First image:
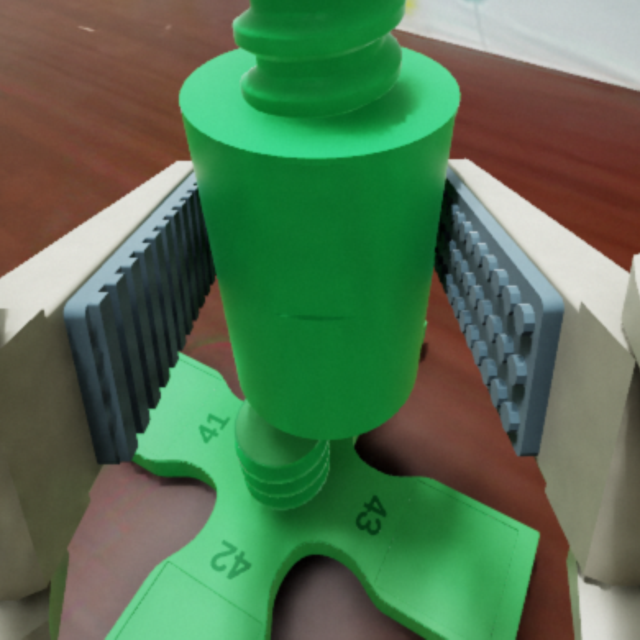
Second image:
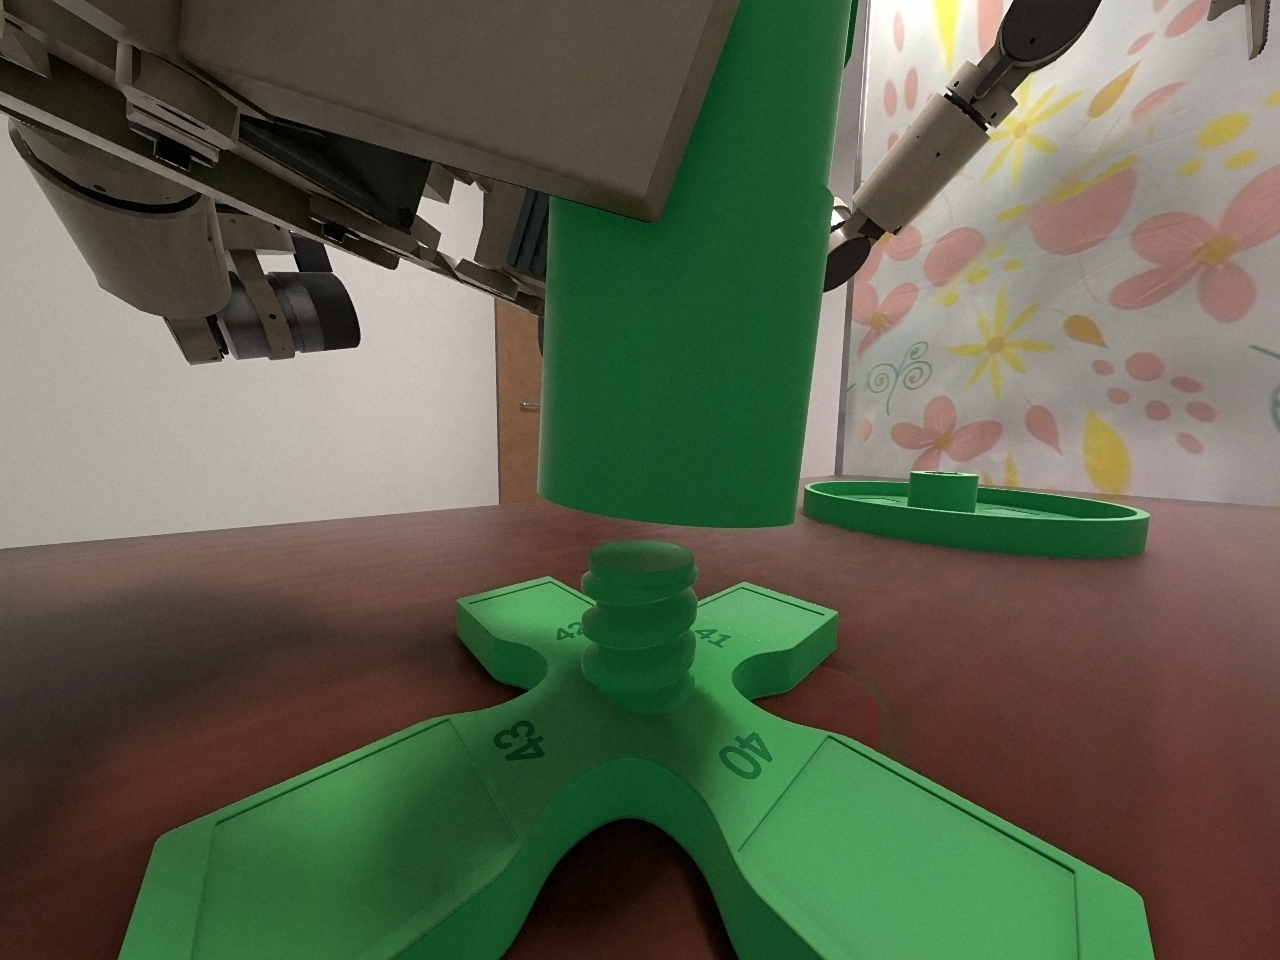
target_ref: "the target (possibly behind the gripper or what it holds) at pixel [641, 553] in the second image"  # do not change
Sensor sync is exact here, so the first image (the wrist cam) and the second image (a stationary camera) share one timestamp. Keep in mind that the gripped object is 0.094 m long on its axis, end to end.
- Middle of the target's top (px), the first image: x=278, y=421
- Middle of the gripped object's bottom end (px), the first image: x=328, y=356
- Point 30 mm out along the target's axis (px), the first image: x=267, y=350
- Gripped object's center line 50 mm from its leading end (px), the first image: x=323, y=178
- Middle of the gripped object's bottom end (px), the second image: x=670, y=495
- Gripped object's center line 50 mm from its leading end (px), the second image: x=699, y=160
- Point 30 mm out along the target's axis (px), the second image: x=643, y=404
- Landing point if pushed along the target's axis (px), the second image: x=668, y=579
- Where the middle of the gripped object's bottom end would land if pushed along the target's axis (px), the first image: x=328, y=388
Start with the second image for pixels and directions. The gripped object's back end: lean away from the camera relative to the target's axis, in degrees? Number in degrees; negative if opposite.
-1
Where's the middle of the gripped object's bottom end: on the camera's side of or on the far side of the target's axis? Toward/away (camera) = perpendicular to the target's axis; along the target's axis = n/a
Camera's side
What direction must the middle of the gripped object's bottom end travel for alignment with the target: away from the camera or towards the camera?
Away
